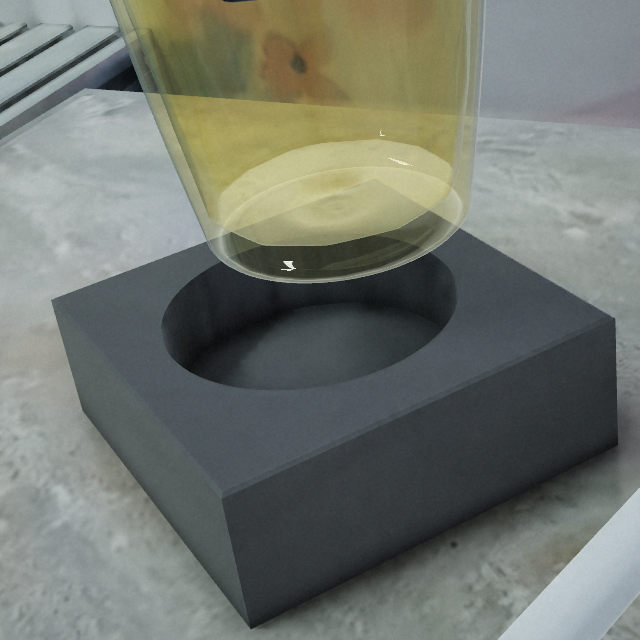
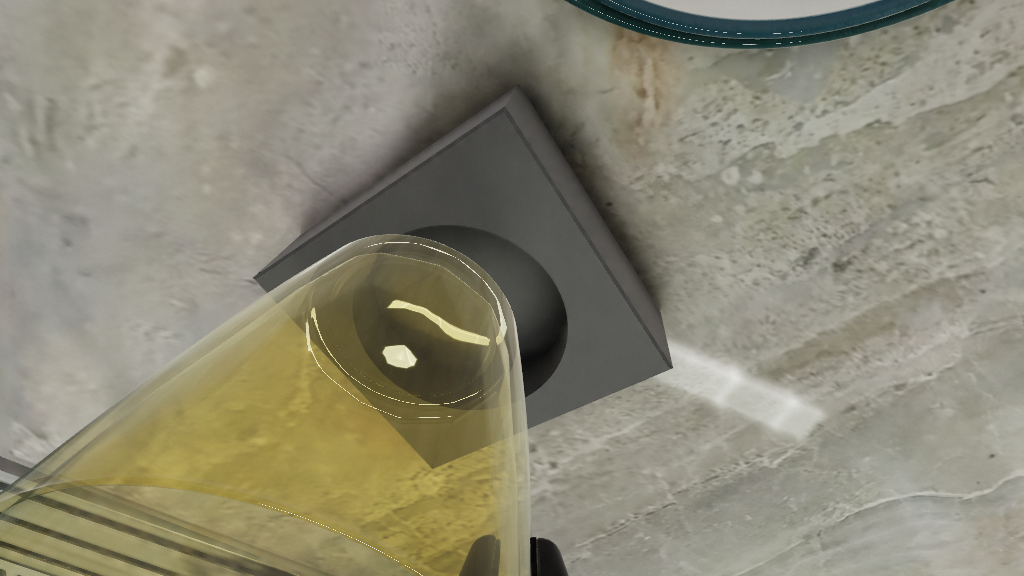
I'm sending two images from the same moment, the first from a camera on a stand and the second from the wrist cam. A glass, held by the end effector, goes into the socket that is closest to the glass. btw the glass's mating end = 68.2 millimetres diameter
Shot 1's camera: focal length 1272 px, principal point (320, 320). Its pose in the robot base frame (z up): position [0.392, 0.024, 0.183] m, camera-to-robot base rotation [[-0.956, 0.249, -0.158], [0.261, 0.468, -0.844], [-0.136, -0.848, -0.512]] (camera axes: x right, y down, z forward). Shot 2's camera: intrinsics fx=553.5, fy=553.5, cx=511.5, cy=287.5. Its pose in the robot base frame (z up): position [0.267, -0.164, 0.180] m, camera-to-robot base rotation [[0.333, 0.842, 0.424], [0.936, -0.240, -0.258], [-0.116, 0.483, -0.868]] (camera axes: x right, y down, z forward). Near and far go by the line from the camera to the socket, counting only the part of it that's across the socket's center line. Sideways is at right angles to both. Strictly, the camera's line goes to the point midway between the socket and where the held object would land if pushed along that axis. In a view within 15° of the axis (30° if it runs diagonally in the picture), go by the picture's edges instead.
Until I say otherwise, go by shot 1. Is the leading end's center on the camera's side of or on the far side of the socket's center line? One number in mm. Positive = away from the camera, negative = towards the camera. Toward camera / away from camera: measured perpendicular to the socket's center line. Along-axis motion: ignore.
9
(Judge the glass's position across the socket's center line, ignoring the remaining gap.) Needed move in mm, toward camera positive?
9 mm
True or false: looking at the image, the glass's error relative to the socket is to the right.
True
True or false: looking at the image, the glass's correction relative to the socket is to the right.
False
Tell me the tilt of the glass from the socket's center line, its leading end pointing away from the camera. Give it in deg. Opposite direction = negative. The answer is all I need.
0
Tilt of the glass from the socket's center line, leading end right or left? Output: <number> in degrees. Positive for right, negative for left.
1
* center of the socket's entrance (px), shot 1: (308, 304)
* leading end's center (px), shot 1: (338, 219)
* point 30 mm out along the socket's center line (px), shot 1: (289, 188)
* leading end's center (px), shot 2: (411, 329)
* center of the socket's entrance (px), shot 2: (458, 326)
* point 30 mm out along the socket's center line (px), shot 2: (436, 386)
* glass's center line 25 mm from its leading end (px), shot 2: (385, 385)
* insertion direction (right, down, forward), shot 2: [0.12, -0.48, 0.87]
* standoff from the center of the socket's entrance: 16 mm
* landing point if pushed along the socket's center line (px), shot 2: (425, 301)
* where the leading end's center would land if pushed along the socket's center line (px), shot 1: (347, 280)
